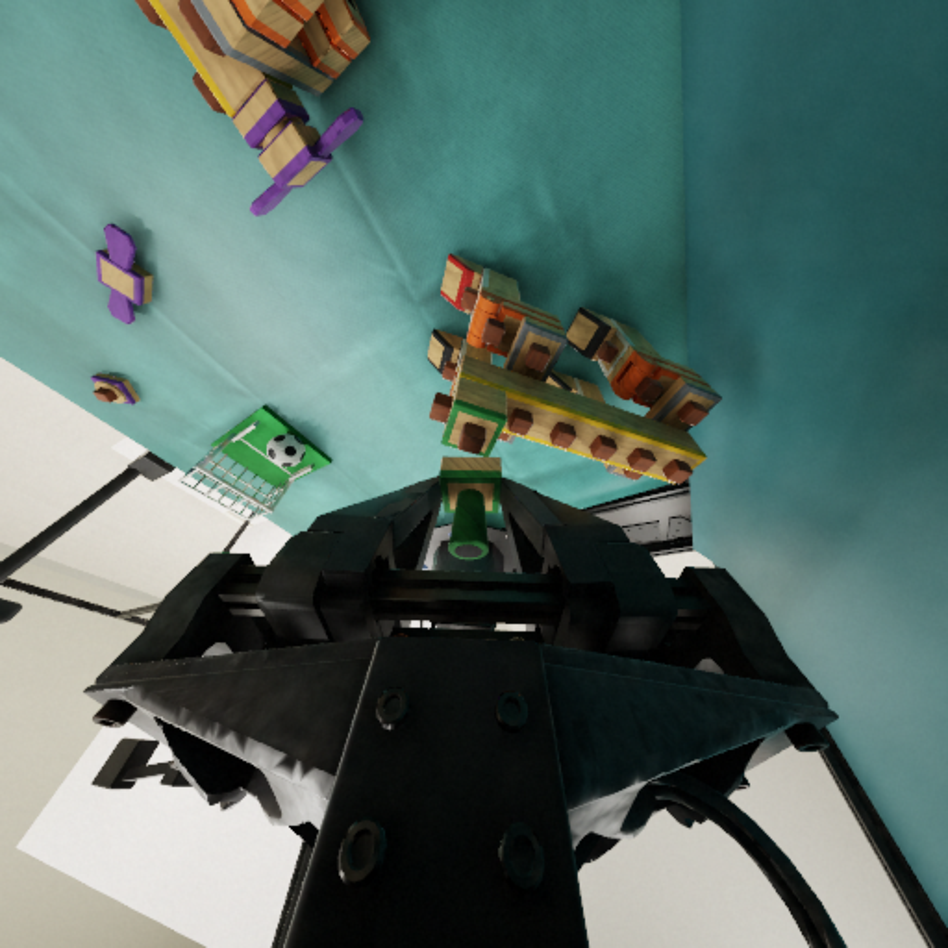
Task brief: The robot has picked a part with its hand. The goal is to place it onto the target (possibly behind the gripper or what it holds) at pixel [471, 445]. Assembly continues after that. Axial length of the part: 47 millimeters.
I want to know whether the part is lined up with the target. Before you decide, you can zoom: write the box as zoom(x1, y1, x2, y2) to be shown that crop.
zoom(390, 400, 580, 590)
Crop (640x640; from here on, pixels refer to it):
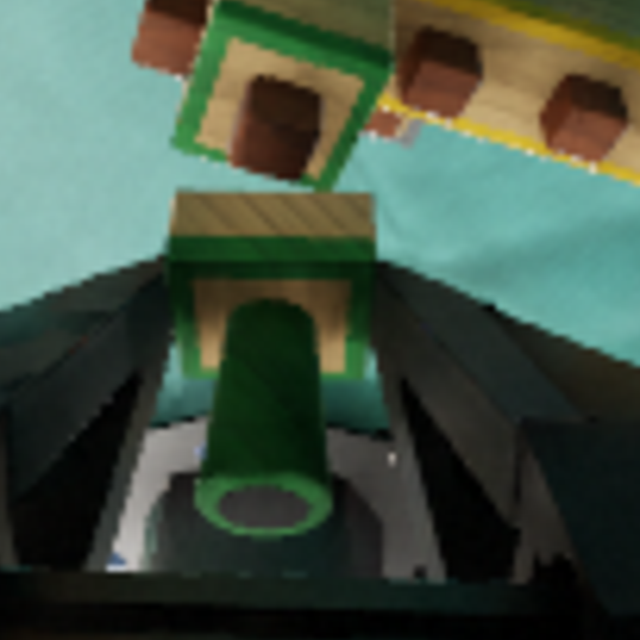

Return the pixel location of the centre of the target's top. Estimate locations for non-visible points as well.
(273, 153)

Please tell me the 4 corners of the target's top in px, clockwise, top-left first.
(247, 114), (322, 136), (297, 190), (226, 170)

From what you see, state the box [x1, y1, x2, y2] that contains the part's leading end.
[172, 184, 374, 311]

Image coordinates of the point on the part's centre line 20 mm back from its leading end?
(270, 348)

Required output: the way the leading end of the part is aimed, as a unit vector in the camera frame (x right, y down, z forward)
[0.03, -0.74, 0.67]

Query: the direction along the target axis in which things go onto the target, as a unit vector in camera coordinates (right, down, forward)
[0.06, -0.71, 0.70]

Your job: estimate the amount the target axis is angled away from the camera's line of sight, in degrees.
40

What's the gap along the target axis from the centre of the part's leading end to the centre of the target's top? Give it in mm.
10.2 mm

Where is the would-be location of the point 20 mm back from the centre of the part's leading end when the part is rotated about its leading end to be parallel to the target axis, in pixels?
(266, 344)

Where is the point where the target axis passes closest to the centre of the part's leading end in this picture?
(269, 194)

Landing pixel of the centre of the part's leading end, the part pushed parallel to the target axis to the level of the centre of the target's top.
(278, 211)

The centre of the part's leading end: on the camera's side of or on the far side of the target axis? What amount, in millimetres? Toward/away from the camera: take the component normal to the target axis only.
13.1 mm to the far side

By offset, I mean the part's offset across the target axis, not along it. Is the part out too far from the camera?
Yes

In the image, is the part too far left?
No

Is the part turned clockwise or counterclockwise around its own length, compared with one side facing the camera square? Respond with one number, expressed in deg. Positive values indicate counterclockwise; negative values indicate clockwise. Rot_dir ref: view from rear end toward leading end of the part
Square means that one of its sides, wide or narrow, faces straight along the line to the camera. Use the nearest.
3

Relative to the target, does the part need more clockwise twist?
Yes.

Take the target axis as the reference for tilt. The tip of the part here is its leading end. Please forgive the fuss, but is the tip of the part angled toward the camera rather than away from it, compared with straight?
Yes
